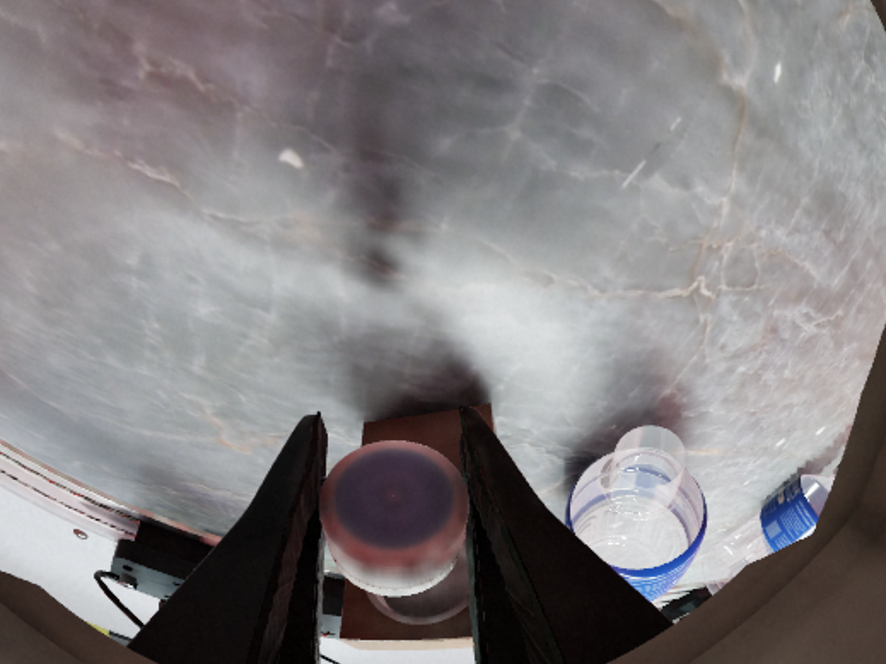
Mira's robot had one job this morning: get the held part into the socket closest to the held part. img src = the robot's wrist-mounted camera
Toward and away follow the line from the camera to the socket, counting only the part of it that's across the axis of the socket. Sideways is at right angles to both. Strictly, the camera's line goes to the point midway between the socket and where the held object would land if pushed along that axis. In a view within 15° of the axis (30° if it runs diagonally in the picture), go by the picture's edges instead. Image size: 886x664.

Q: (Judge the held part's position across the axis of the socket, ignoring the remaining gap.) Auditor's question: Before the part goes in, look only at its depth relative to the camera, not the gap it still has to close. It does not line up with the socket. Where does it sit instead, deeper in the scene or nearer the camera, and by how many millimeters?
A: Nearer the camera, 1.8 mm
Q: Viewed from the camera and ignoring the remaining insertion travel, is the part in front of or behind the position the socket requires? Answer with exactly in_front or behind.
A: in_front
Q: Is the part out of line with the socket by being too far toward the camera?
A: Yes
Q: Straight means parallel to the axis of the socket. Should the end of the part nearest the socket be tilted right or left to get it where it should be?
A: right
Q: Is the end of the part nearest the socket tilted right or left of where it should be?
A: left
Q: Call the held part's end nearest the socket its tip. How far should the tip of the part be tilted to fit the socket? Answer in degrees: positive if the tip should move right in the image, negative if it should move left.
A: +13°
